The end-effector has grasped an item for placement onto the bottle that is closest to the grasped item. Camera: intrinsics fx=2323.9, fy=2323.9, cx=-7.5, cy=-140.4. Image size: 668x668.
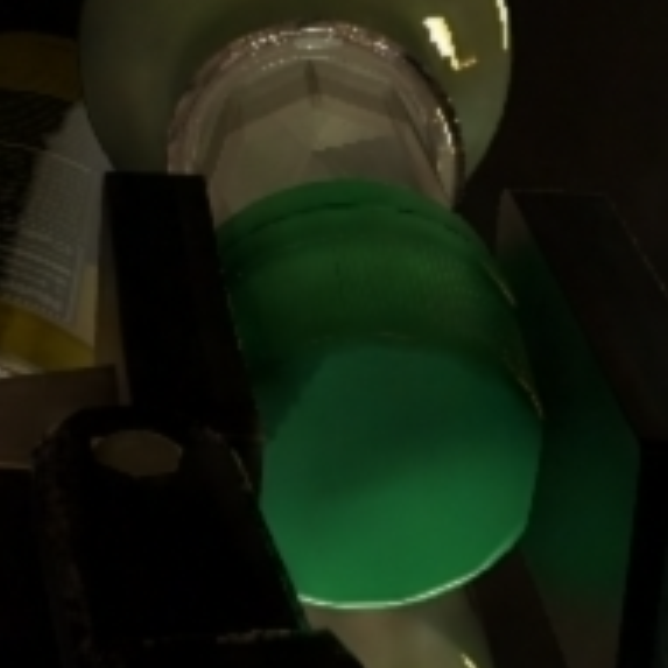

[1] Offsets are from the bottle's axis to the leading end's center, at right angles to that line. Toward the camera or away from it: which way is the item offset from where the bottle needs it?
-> Away
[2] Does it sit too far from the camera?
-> Yes.
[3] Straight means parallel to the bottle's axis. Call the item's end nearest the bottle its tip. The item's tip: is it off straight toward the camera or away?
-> Toward, by 19.4°.
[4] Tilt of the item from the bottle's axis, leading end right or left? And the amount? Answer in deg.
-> Left, 1.0 degrees
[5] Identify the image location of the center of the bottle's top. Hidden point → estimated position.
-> (323, 216)
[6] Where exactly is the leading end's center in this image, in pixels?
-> (337, 315)
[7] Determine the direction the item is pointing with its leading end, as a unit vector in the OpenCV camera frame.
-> [0.01, -0.44, 0.90]
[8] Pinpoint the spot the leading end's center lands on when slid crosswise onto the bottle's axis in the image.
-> (336, 286)
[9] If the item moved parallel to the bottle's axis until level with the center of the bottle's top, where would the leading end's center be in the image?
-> (324, 243)
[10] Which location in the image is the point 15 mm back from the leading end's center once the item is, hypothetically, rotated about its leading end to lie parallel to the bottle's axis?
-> (349, 385)
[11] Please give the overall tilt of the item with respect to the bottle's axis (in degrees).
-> 19.4 degrees
